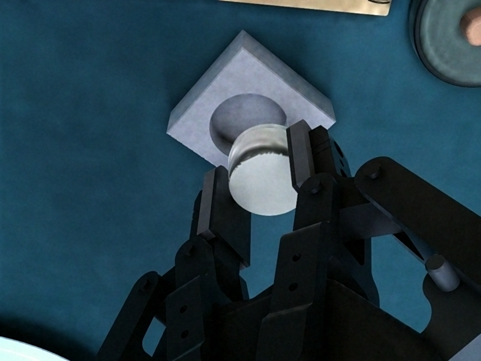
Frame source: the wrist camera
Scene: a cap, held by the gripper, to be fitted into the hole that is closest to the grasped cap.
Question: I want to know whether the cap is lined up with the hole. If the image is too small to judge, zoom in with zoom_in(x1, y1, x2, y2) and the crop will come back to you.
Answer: zoom_in(160, 50, 340, 230)
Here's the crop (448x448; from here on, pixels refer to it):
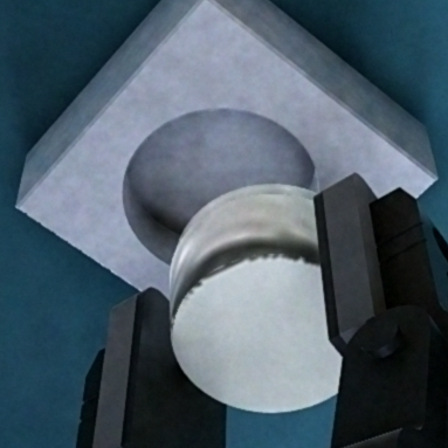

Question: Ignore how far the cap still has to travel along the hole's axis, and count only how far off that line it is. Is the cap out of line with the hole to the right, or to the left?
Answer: right

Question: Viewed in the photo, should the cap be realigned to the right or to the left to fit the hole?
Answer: Left

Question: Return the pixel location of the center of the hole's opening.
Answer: (220, 196)

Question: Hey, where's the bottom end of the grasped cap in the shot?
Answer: (269, 264)

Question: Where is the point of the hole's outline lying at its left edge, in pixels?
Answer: (122, 200)

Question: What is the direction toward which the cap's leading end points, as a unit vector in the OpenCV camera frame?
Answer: [0.02, -0.60, 0.80]

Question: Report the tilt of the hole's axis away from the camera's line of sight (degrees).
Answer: 31.3

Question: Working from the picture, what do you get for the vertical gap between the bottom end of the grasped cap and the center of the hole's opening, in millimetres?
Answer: 21.0

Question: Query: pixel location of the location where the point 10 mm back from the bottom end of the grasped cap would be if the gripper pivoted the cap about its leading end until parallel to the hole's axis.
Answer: (272, 301)

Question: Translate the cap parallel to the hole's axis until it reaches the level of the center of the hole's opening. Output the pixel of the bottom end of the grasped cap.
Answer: (265, 195)
